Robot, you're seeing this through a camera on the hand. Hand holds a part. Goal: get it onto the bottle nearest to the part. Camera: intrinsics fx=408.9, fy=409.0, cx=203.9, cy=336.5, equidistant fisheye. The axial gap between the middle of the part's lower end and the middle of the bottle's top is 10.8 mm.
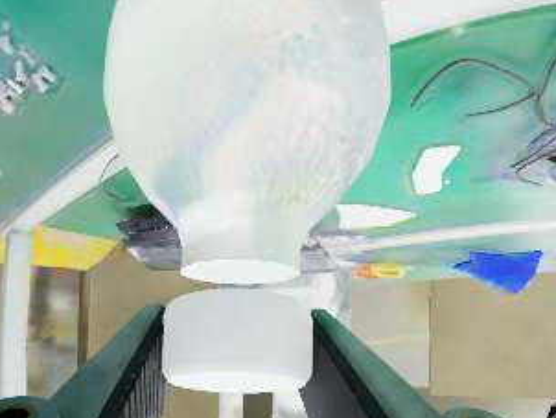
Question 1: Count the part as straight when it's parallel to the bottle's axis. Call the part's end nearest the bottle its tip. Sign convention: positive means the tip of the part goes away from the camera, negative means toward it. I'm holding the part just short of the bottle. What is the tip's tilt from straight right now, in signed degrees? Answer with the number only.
12.0
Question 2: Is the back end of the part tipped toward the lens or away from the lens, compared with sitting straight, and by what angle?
Toward the lens, 12.0°
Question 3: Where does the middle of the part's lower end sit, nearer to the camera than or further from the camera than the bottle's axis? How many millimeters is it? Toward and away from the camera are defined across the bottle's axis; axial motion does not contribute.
Can't tell exactly from this view: probably between 11.0 mm nearer and 1.0 mm nearer. I'd look again from closer, or from another side.
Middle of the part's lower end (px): [238, 314]
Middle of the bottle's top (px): [240, 273]
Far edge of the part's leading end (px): [237, 333]
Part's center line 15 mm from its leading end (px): [236, 375]
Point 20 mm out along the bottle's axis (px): [238, 352]
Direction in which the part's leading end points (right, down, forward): [0.04, -0.97, 0.25]
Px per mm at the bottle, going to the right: 4.0
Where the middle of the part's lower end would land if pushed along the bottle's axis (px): [238, 271]
